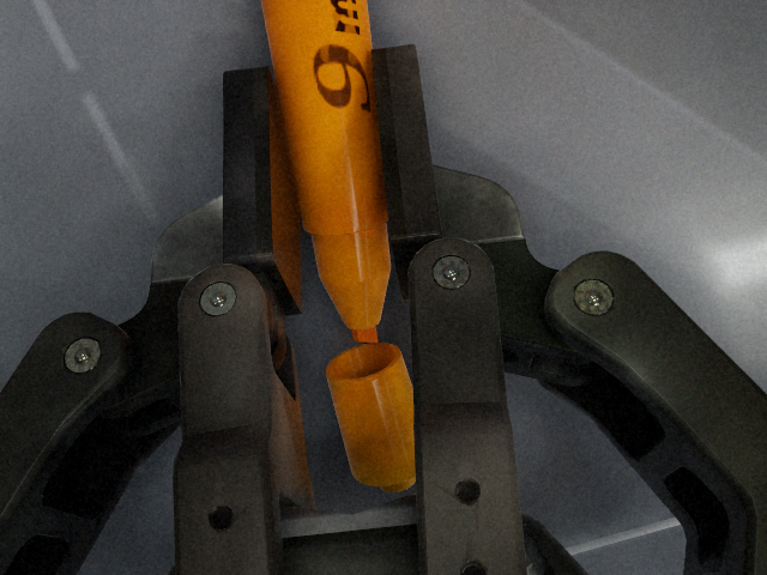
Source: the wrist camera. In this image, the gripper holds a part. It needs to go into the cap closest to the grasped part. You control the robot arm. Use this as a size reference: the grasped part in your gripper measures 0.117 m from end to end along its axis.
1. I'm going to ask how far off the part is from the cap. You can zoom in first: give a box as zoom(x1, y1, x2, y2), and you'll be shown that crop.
zoom(240, 150, 510, 420)
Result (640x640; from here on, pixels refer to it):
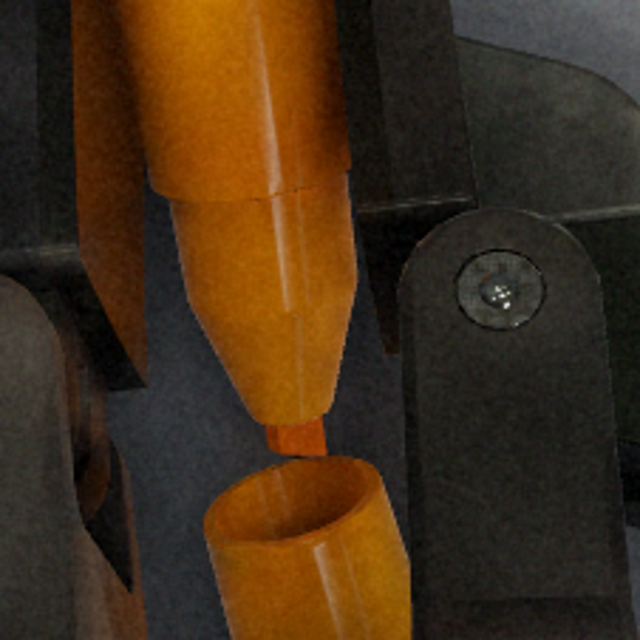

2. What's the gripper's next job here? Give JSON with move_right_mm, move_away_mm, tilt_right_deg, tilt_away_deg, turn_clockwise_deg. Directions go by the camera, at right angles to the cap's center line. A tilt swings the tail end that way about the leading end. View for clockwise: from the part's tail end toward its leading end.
{"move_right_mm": -2.1, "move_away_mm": 1.8, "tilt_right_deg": -7, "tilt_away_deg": 1, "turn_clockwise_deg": 0}
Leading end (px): x=304, y=460
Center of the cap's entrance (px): x=291, y=499
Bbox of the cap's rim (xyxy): [215, 460, 368, 542]
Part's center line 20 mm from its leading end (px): x=271, y=238
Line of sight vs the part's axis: 64 degrees
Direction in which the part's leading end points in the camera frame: [0.13, 0.92, 0.37]
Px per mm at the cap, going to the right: 11.6
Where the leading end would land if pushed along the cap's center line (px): x=316, y=502
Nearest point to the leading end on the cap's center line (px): x=278, y=458
